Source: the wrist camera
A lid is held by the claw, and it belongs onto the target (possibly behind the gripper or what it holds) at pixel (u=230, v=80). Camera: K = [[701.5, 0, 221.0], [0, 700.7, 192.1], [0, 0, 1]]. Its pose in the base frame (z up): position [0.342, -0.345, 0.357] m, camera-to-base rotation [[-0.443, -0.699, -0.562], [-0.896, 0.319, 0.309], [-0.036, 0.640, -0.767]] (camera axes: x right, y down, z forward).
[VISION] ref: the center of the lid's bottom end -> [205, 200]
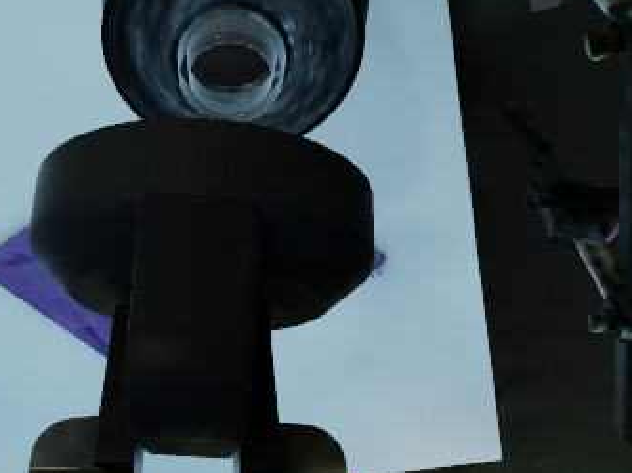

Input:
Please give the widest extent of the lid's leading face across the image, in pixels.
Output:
335 px

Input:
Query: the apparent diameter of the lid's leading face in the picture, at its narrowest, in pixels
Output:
137 px

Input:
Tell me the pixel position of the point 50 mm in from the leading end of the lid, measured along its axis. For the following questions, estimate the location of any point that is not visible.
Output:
[189, 429]

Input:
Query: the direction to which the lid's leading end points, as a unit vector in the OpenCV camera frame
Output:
[0.05, -0.91, 0.41]

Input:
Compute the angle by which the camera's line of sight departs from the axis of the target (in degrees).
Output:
30.8°

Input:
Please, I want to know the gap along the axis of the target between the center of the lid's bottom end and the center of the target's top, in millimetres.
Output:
44 mm

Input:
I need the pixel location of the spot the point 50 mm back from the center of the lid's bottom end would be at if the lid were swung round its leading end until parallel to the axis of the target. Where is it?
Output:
[190, 386]

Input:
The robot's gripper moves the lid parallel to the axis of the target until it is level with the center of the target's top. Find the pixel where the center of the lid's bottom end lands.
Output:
[214, 98]

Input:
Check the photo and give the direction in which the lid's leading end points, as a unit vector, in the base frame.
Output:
[0.38, -0.21, -0.90]

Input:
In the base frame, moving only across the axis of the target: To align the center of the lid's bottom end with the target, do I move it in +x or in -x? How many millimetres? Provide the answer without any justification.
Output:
+x, 3 mm

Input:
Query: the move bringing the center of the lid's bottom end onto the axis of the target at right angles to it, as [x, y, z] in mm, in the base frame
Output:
[3.1, -6.5, 0.0]

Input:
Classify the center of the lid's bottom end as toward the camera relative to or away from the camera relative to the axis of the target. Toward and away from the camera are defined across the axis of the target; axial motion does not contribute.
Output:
Away

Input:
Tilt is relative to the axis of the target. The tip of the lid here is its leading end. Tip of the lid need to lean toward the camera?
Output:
No

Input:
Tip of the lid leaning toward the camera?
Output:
Yes
